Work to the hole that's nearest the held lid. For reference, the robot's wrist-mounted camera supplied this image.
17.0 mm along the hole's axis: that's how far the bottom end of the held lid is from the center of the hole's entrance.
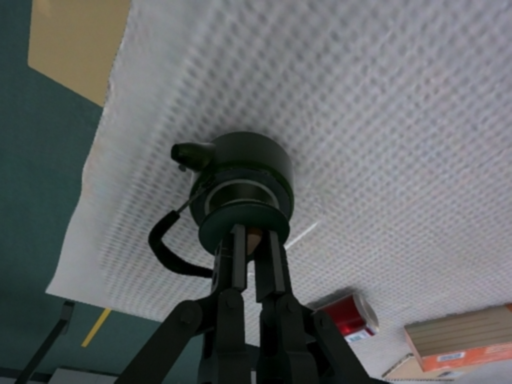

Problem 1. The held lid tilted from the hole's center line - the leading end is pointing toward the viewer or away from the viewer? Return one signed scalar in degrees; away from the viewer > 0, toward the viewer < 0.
-5.8
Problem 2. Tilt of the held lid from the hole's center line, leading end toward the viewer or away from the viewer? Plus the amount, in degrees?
toward, 5.8°
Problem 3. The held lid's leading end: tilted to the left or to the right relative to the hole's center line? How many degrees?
left, 5.0°
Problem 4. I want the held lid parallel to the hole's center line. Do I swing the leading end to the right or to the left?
right
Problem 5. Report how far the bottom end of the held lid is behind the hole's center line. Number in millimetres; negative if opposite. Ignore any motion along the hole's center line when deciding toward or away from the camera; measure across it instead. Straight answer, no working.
-4
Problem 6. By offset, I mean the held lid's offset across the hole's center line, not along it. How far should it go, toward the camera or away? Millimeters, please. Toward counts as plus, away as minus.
-4 mm
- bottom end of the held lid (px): (244, 222)
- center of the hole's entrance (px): (242, 211)
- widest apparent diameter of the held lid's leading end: 66 px
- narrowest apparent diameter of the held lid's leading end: 44 px
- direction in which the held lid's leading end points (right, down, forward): [-0.10, -0.64, 0.76]
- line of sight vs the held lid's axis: 48.1°
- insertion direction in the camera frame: [-0.02, -0.56, 0.83]
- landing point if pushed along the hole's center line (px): (244, 207)
